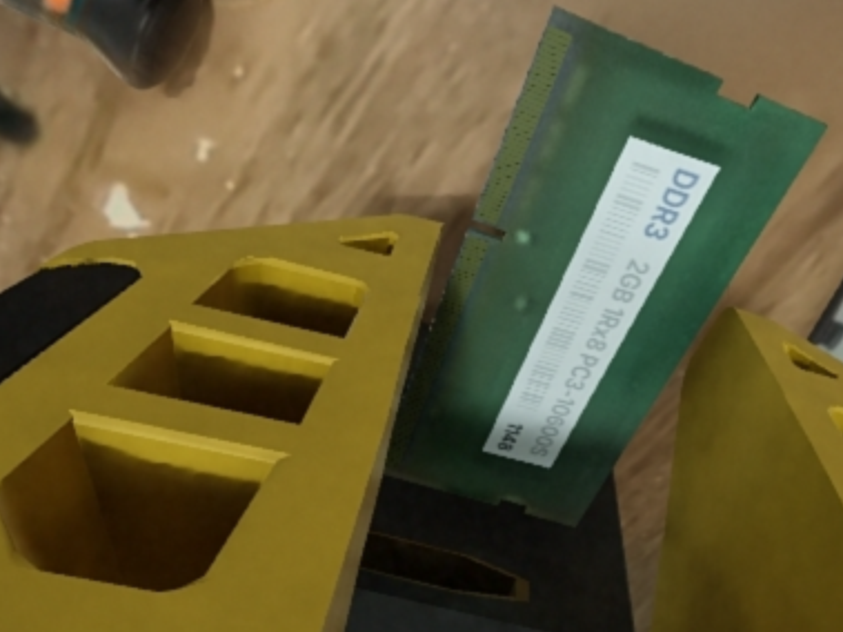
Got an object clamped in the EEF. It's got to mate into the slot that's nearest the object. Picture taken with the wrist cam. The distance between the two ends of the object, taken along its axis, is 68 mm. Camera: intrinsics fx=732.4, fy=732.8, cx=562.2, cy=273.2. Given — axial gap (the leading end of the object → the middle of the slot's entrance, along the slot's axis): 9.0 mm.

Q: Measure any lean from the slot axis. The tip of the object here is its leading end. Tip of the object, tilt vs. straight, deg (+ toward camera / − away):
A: -7°
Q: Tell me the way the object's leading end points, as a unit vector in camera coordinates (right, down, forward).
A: [-0.37, 0.78, 0.51]
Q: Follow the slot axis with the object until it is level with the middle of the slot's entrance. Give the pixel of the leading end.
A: (459,541)
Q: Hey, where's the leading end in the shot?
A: (478,497)
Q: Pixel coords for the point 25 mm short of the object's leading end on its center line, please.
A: (539,376)
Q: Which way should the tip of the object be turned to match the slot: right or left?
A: Right
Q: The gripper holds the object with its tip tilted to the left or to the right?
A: The tip is tilted to the left.
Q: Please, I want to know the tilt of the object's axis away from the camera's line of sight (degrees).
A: 42
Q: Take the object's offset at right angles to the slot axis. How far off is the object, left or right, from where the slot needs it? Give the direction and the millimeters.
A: 7 mm right
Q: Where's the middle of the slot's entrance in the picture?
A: (401,558)
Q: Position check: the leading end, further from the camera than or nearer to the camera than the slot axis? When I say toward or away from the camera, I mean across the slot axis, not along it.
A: further
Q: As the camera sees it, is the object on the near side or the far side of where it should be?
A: the far side
